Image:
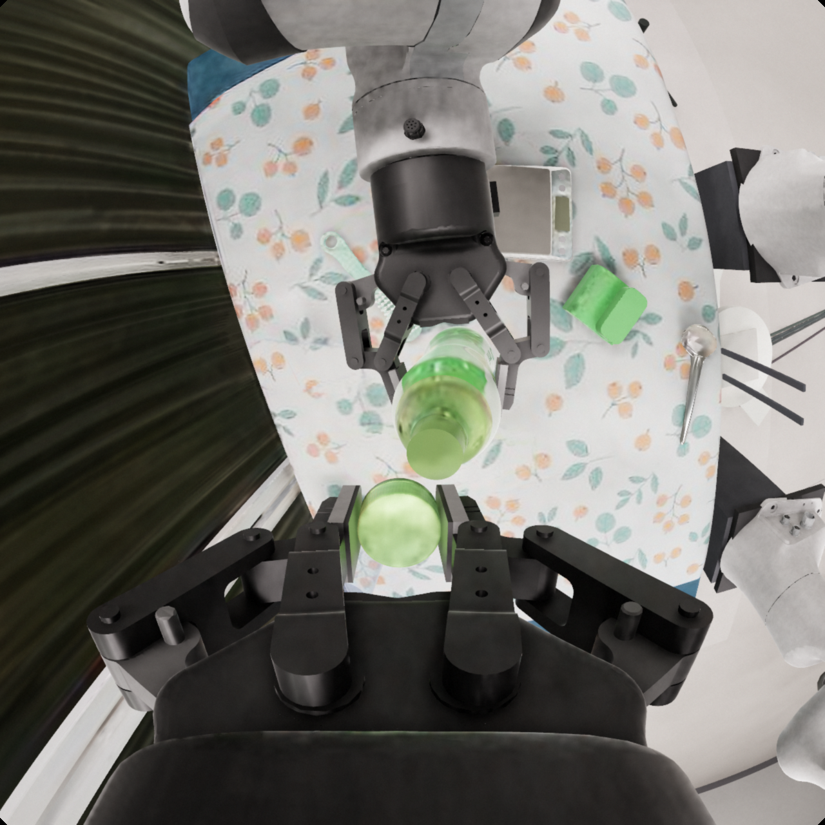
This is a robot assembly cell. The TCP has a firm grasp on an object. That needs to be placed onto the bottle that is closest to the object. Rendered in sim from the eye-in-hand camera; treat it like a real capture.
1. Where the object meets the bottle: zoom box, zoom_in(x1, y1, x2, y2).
zoom_in(310, 380, 490, 560)
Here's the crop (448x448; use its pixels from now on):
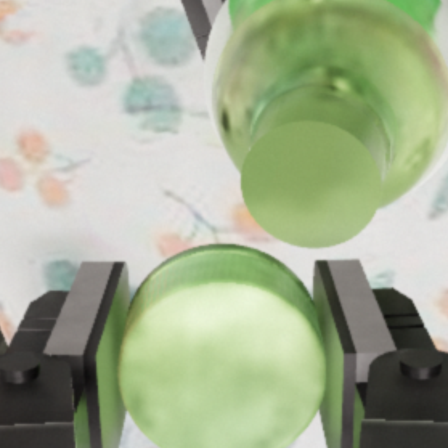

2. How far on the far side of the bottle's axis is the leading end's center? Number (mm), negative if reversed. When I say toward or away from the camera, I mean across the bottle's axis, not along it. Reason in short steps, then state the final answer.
Leading end at (222, 335), bottle at (310, 186)
Gap along the axis ≈ 31.6 mm
Pushed straight on, it lands at (257, 238)
Its miss has a component of 65.7 px farther from the camera
Scale that way ≈ 4.85 px/mm
Offset = 65.7 / 4.85 = 13.5 mm
Answer: +13.5

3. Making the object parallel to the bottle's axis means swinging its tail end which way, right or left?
left

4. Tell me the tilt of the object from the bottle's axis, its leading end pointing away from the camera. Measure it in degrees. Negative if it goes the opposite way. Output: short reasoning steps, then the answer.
If it were straight, the object would be seen about 37° from end-on
It's seen about 22° from end-on
Its tail end leans 37 - 22 = 15° closer to the camera, so its leading end points farther from the camera
Answer: +15
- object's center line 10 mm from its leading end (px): (222, 360)
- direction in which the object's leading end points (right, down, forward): [-0.03, -0.13, 0.99]
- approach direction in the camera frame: [0.17, -0.34, 0.93]
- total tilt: 17 deg
